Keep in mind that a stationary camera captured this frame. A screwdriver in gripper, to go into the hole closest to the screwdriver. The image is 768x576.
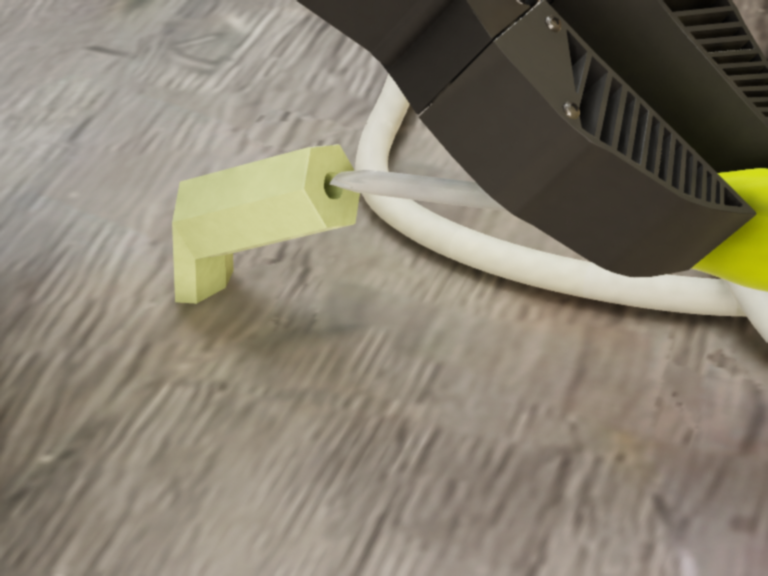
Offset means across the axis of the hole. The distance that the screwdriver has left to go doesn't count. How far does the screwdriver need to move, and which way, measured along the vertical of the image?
1.6 mm toward the bottom
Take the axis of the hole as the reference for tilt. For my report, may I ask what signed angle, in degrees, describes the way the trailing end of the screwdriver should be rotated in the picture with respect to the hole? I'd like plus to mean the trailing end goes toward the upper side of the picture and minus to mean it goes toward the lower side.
+18°
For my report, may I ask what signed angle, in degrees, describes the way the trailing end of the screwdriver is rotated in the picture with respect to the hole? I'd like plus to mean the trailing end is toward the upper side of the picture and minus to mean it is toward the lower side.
-18°
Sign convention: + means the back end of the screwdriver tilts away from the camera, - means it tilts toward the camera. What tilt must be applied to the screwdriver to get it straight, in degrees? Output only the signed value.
-5
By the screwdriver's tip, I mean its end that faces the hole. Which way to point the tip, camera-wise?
Away from the camera.
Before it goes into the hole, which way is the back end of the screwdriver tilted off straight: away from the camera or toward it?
The back end is tilted 5° away from the camera.
